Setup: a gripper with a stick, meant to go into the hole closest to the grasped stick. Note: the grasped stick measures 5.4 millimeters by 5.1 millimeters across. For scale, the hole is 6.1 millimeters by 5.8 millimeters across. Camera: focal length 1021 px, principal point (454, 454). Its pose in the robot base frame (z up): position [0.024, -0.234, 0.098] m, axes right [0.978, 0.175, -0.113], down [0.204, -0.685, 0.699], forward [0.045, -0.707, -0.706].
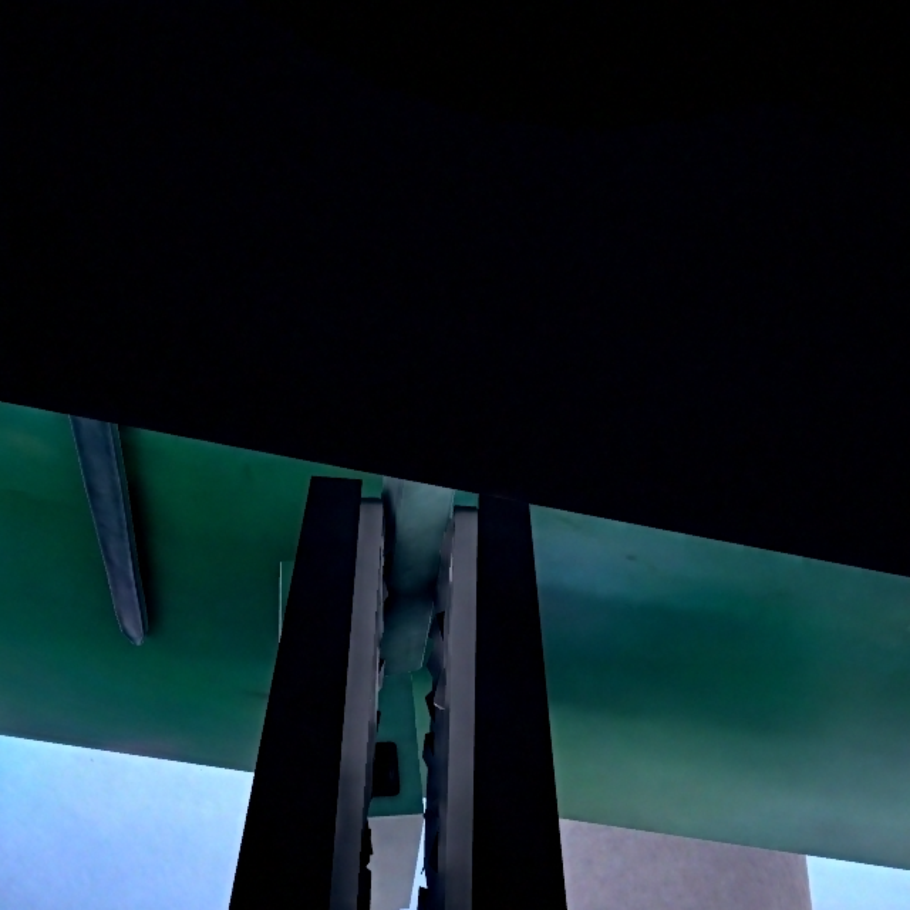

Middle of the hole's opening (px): (370, 769)
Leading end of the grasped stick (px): (394, 653)
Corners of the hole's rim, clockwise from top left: (347, 748), (391, 746), (394, 790), (348, 792)
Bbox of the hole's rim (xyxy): [347, 746, 394, 792]
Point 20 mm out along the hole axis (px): (377, 685)
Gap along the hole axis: 27.7 mm
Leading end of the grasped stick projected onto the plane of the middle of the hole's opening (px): (382, 774)
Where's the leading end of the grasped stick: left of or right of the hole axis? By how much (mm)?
1.6 mm right
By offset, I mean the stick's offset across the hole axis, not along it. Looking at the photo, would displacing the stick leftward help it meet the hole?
Yes
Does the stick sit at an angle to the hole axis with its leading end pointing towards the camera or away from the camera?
Away
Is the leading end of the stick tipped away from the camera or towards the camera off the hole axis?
Away
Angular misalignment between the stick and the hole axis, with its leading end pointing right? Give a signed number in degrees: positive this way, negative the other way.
-1
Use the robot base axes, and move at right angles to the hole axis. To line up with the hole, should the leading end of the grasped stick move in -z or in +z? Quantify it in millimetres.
0.5 mm -z
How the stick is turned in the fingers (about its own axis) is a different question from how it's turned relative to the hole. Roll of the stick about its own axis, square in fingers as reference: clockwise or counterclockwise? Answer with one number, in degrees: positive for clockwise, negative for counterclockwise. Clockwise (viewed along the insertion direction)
-15
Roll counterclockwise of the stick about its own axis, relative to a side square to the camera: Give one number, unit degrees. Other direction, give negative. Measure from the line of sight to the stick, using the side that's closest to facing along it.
20
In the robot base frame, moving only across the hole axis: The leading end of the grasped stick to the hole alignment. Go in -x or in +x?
-x
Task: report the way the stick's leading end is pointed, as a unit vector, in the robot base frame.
[0.05, -1.00, -0.07]
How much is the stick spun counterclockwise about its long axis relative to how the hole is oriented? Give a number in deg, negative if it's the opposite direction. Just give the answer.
9
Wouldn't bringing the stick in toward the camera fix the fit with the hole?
No
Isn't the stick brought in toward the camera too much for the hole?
Yes
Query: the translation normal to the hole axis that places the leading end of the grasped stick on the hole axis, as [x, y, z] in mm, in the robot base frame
[-1.6, -0.1, -0.5]
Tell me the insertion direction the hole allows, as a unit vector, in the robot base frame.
[0.08, -1.00, 0.00]
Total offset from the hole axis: 1.7 mm
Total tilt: 4°
